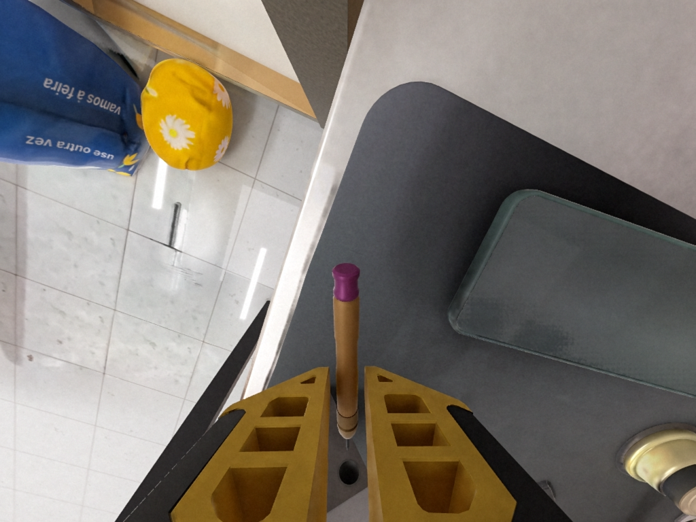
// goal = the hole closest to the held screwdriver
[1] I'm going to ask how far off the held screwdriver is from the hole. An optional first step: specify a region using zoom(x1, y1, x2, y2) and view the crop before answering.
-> zoom(280, 370, 400, 490)
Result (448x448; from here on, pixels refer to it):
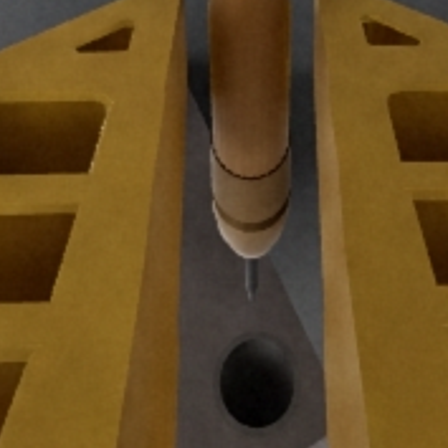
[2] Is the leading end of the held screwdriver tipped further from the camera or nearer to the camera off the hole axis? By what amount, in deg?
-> 8° further
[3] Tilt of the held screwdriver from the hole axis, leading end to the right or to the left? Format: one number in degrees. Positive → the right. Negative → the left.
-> 0
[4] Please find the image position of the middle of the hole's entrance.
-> (257,381)
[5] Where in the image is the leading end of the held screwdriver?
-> (252,299)
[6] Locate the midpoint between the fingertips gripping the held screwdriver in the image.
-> (250,19)
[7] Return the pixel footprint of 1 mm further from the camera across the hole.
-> 9.2
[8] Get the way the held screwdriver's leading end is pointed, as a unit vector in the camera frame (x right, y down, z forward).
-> [0.00, 0.90, 0.45]
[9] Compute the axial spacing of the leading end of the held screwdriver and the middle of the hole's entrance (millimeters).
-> 14.6
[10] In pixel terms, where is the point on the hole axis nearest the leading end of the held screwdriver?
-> (256,304)
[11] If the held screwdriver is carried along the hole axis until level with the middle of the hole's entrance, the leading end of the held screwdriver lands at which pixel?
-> (253,376)
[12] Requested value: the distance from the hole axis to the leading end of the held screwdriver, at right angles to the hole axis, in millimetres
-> 0.8
